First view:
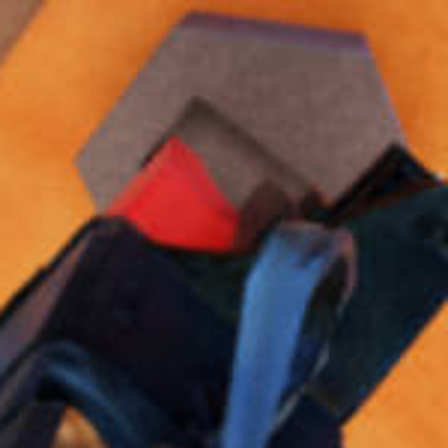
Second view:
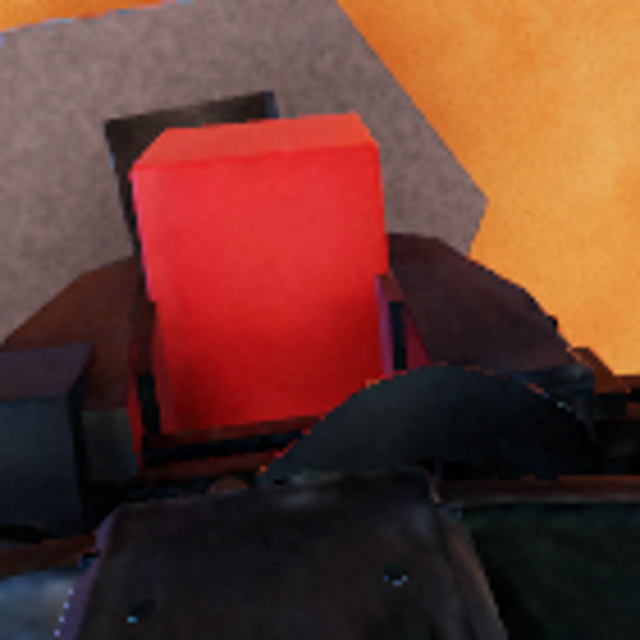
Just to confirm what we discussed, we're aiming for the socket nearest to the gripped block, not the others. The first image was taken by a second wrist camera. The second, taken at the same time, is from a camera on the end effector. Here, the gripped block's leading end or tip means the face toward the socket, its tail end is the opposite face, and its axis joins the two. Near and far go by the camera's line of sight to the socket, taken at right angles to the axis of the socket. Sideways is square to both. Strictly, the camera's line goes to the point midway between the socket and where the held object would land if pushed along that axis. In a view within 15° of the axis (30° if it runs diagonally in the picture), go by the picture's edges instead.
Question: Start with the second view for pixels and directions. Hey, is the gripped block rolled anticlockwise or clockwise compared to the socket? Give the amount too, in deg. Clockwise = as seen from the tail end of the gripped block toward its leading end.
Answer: 4 degrees clockwise

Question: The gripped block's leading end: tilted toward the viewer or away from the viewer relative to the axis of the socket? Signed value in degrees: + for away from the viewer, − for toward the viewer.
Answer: +5

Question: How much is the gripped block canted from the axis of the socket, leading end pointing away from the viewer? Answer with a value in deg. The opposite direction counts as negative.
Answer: +5
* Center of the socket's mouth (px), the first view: (246, 194)
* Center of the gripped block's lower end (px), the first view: (221, 250)
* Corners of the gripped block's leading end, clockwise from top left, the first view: (174, 134), (346, 286), (268, 363), (100, 215)
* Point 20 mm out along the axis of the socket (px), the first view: (239, 225)
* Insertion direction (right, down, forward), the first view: [0.25, -0.24, 0.94]
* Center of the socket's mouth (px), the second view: (222, 264)
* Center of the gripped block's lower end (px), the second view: (281, 305)
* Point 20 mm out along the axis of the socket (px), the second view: (239, 299)
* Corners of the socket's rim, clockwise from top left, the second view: (101, 121), (273, 89), (327, 386), (174, 429)
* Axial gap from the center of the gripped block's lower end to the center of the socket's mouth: 26 mm
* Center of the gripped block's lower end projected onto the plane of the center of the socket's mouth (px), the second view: (254, 258)
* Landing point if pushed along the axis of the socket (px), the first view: (233, 207)

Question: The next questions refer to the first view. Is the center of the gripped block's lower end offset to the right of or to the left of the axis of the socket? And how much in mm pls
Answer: 3 mm left

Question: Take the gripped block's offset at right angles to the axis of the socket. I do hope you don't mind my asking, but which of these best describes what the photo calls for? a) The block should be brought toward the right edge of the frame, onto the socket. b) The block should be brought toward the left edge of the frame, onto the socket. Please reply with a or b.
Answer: a

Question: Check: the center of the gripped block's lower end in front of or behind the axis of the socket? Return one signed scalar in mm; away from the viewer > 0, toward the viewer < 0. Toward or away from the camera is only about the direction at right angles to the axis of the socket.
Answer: +5

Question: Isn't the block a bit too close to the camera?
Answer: No
